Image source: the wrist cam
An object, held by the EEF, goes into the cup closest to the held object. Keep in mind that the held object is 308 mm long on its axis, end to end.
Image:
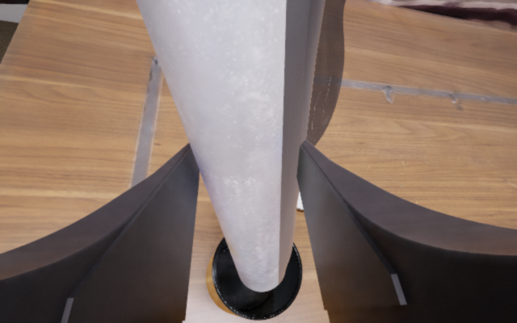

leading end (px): [261, 266]
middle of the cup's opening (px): [259, 267]
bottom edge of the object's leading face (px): [261, 292]
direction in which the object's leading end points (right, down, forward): [0.04, 0.59, 0.80]
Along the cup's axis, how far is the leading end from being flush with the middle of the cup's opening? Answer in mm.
Can't tell exactly when looking along the axis: roughly 0 to 15 mm. A side view would help.
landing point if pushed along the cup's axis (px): [259, 267]
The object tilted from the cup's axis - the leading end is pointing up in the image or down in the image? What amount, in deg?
11° down
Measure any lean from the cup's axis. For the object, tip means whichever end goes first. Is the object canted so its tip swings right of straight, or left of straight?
Right
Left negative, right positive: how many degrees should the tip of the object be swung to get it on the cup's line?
-15°
